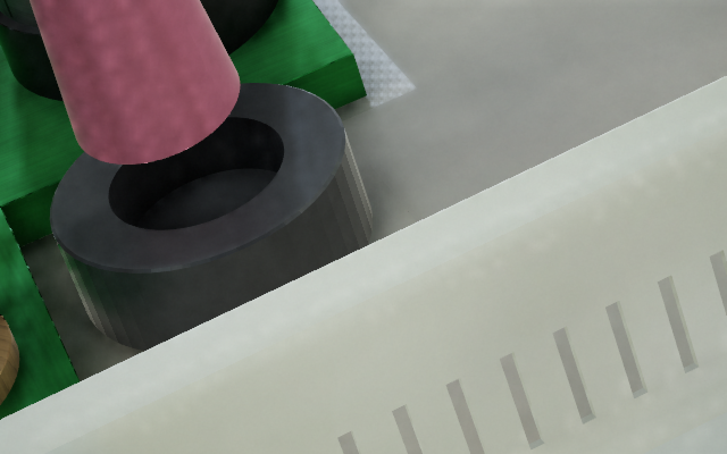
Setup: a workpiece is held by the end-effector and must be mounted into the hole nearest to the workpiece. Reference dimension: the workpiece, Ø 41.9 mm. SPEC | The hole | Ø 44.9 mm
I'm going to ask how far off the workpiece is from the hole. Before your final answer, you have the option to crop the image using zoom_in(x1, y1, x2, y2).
zoom_in(0, 0, 330, 330)
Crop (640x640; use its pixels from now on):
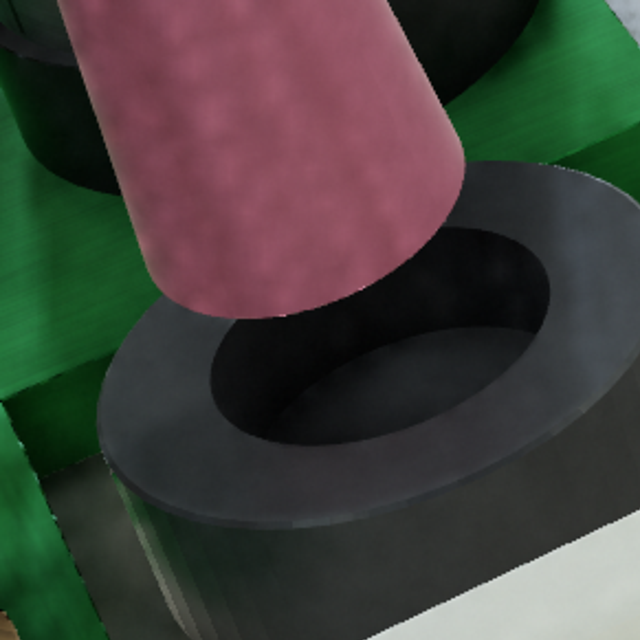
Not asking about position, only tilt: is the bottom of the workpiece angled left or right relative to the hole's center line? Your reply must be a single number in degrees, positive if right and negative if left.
2
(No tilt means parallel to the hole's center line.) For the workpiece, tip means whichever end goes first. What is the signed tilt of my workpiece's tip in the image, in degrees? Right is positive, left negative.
2°
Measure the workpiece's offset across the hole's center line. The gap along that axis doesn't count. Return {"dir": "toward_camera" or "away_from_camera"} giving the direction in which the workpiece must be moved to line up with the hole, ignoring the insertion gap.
{"dir": "toward_camera"}
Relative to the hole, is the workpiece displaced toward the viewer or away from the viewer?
Away from the viewer
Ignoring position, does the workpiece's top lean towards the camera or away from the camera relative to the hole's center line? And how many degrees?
5° towards
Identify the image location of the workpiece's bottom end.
(304, 206)
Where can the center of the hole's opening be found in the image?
(379, 333)
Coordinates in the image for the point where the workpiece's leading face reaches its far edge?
(270, 116)
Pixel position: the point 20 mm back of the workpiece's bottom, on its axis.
(251, 82)
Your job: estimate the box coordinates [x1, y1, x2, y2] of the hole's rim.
[210, 227, 550, 445]
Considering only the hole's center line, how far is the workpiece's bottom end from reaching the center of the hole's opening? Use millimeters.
19.9 mm
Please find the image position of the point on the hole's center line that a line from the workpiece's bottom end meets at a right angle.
(331, 207)
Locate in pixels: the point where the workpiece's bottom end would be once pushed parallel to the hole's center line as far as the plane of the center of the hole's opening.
(353, 332)
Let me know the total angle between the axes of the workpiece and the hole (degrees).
5
